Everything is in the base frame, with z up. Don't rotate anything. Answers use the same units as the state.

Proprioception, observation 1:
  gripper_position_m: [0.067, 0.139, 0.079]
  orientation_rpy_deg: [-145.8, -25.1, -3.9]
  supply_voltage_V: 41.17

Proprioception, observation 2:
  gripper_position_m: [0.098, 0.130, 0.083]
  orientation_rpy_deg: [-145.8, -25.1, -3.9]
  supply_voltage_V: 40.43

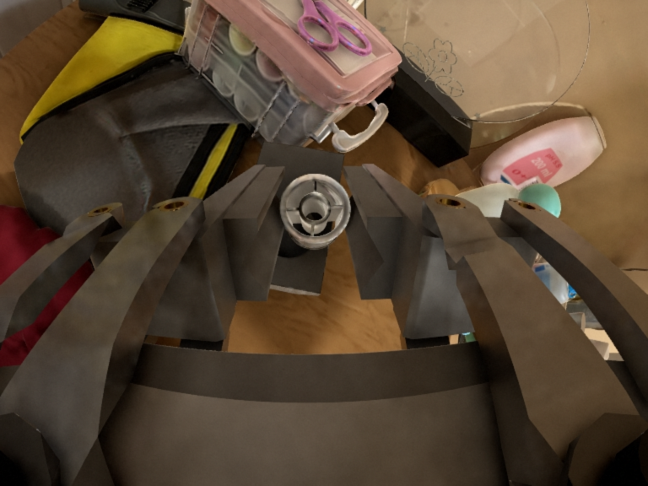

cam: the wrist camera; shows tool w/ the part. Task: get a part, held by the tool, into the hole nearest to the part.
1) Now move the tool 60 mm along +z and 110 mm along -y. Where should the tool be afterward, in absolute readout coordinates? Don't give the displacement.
[0.098, 0.020, 0.143]
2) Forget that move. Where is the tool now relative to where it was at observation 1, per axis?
[0.031, -0.009, 0.004]
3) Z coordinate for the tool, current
0.083
